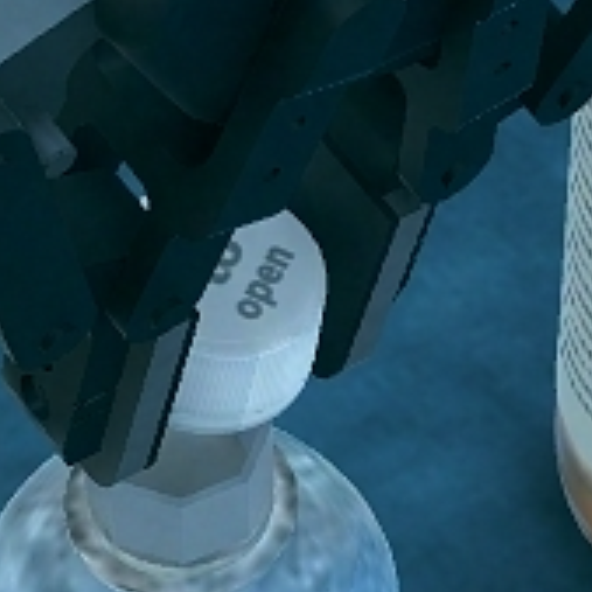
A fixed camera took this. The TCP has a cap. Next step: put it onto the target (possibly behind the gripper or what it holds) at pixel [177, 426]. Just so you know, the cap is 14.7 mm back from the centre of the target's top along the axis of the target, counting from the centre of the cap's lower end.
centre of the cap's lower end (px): (196,340)
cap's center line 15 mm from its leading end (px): (216,271)
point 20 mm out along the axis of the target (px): (172,340)
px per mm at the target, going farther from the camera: 6.1
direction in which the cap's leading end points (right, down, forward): [-0.23, 0.60, 0.77]
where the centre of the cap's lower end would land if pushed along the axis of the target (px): (199,403)
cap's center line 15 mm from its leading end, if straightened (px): (193,273)
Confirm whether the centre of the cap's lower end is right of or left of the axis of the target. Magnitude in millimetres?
right, 3 mm
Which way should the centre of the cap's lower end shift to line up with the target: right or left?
left
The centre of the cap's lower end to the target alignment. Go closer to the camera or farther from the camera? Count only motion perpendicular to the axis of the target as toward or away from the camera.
closer
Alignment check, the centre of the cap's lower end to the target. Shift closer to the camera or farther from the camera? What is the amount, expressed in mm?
closer, 4 mm
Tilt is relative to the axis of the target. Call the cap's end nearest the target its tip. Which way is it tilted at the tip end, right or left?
left
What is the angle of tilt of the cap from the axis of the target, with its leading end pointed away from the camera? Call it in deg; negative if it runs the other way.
-1.4
